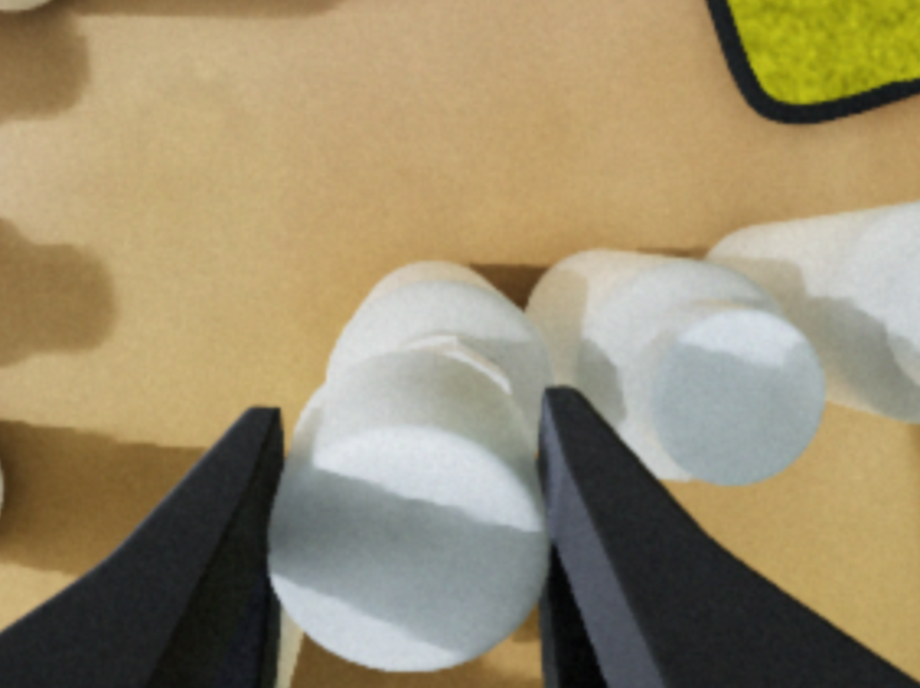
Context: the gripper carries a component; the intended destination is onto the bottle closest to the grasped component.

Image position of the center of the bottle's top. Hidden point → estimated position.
x=445, y=423
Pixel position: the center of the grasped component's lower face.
x=412, y=462
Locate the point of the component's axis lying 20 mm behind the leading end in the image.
x=408, y=546
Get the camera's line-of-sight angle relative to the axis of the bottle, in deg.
9.7°
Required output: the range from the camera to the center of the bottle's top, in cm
16.2 cm
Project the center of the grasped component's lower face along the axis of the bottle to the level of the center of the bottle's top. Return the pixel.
x=413, y=410
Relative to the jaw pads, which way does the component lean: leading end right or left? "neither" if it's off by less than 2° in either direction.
neither
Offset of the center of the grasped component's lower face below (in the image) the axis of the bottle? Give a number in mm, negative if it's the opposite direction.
-2
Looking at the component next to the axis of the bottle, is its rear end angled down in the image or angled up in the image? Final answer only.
Down
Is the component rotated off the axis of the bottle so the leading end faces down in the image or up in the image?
Up
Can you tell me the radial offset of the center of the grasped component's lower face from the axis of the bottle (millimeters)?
5 mm
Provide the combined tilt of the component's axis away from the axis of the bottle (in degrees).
10.8°
